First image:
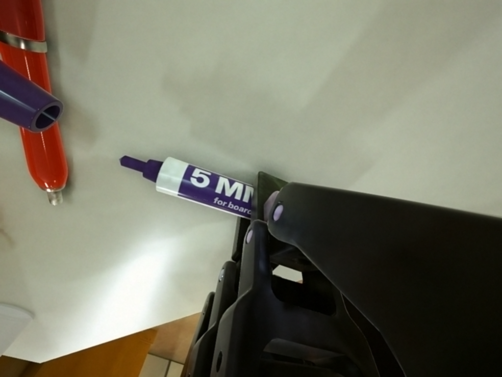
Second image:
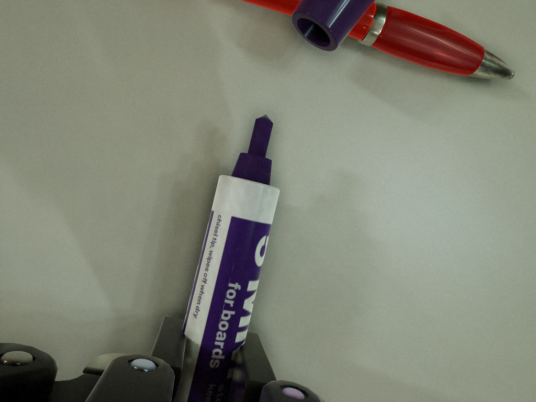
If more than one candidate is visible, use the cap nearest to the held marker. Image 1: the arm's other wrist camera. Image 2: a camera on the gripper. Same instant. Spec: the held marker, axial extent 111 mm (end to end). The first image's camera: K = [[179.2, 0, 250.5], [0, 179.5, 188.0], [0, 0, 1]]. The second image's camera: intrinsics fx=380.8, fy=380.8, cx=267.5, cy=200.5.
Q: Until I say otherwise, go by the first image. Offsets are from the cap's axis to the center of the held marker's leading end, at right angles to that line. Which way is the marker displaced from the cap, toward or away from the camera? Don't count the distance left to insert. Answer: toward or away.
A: toward
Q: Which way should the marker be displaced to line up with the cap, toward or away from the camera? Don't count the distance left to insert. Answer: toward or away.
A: away
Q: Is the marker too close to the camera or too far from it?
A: Too close
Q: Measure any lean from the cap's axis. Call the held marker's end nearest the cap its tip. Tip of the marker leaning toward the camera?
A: No
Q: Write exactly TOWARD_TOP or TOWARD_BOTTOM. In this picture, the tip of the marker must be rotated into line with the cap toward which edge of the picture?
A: TOWARD_TOP
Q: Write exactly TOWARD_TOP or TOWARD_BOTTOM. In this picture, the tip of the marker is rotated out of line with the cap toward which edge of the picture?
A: TOWARD_BOTTOM
